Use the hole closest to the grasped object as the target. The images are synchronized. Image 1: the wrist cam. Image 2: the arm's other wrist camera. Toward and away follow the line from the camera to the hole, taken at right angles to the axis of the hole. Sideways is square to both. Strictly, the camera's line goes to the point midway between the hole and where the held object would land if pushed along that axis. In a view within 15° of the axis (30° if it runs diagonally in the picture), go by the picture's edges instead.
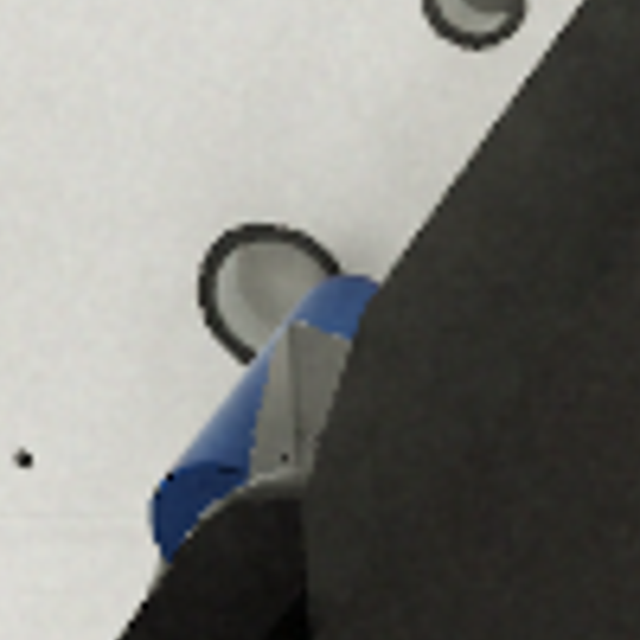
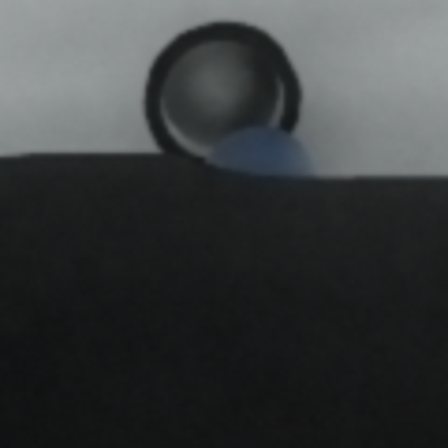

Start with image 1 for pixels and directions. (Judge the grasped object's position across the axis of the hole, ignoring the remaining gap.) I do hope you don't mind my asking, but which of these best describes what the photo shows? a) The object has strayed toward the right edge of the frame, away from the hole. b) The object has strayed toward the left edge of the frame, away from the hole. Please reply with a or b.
a
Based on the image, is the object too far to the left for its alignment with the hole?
No
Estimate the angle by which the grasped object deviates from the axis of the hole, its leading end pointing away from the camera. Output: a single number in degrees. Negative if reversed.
0
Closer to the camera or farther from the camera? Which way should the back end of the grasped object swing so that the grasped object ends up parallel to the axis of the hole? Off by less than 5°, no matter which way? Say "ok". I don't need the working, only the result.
ok
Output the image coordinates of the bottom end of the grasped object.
(356, 331)
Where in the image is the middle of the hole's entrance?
(276, 302)
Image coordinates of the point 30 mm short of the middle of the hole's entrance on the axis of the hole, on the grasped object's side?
(189, 404)
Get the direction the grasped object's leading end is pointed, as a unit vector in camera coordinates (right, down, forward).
[0.27, -0.47, 0.84]
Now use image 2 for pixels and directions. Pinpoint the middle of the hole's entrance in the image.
(222, 101)
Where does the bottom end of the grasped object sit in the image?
(259, 181)
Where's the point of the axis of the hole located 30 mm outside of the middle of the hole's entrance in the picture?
(231, 152)
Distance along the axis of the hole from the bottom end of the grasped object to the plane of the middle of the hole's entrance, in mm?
3.0 mm
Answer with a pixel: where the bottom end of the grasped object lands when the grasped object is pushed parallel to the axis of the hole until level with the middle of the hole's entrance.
(258, 176)
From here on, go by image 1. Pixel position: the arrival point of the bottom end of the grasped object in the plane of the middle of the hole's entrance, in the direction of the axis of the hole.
(362, 321)
